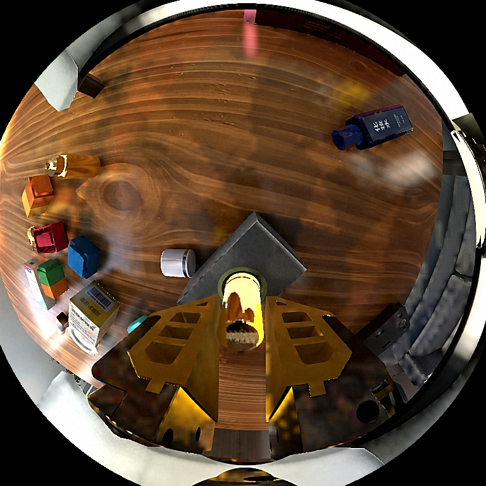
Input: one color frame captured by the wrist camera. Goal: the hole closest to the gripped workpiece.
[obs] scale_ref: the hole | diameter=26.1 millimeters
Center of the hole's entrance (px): (242, 289)
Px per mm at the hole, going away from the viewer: 1.3
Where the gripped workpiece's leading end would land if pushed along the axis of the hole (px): (242, 286)
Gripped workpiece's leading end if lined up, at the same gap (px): (242, 290)
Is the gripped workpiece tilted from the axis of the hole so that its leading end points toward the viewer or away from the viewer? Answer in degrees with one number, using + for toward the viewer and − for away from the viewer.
1
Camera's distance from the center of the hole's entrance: 11.5 cm
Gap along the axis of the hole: 1.4 mm
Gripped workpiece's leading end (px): (242, 288)
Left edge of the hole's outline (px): (221, 288)
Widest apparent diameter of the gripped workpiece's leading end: 34 px
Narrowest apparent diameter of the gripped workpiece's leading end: 29 px
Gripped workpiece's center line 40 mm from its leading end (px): (240, 336)
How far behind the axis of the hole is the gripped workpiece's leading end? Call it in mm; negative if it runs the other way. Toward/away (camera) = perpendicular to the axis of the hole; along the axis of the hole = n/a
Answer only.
-2.0
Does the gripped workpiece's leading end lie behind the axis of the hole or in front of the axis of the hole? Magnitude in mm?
In front, 2.0 mm
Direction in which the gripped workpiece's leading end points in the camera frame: [0.02, -0.31, 0.95]
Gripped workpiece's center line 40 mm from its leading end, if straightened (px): (240, 335)
